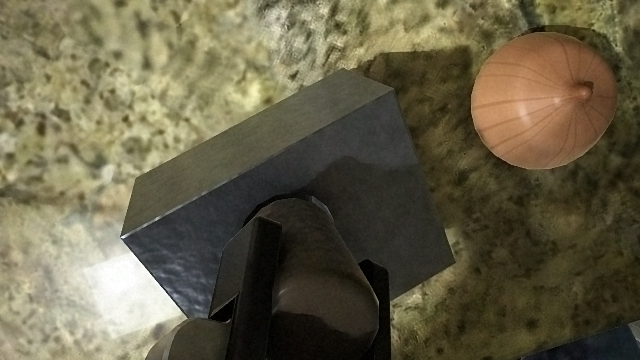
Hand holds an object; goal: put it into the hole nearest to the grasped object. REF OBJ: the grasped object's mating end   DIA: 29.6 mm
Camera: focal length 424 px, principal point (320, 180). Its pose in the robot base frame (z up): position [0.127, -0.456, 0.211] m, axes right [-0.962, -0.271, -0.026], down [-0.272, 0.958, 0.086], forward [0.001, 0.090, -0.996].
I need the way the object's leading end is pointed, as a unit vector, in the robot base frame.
[0.32, -0.18, -0.93]
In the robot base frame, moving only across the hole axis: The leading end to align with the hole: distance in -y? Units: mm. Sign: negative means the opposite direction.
-1.4
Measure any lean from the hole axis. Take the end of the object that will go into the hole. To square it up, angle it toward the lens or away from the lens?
Toward the lens
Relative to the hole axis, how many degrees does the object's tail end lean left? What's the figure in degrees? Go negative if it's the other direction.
2
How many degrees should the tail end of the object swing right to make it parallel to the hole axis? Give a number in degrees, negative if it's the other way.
2
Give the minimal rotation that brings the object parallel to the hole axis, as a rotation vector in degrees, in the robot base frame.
[-1, -3, 0]
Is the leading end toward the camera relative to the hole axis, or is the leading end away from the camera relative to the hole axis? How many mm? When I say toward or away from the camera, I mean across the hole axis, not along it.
Toward, 1.9 mm
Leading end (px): (287, 235)
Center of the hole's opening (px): (288, 237)
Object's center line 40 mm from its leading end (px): (315, 312)
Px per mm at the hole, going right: 3.0
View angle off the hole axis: 32°
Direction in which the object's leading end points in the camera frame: [-0.24, -0.34, 0.91]
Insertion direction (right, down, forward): [-0.29, -0.37, 0.88]
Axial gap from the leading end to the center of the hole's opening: 1.9 mm
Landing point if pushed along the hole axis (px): (286, 232)
